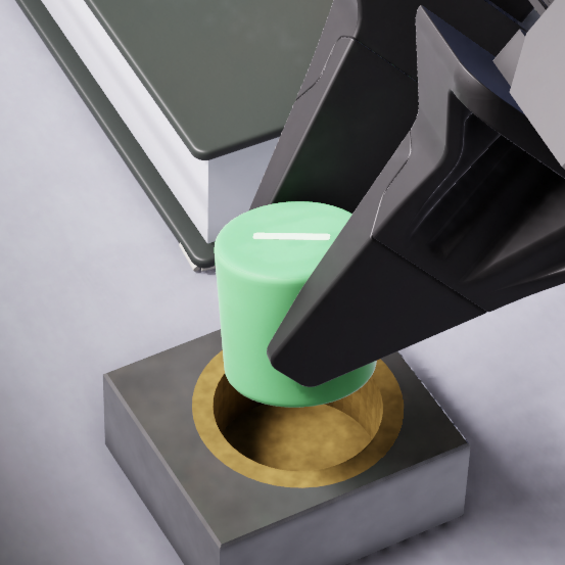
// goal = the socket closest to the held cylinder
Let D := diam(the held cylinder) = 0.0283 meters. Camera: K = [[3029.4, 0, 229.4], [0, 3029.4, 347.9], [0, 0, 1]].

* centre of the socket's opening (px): (297,405)
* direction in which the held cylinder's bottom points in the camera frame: [0.07, 0.84, 0.53]

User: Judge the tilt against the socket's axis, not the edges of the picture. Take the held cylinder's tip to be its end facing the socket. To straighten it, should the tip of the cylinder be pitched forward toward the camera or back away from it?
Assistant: The tip should be pitched back away from the camera.

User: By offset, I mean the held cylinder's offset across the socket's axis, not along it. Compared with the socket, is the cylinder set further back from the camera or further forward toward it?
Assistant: Further forward

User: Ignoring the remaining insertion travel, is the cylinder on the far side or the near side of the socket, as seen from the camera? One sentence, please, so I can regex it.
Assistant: It is on the near side.
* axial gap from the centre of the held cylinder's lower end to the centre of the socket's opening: 19 mm
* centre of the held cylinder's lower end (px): (300,368)
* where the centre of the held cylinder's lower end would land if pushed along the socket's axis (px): (298,434)
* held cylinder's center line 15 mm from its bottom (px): (296,299)

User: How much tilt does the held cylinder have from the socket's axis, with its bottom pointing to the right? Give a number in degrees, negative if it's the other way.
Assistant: 5

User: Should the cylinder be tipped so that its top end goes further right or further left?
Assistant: right
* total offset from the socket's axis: 7 mm
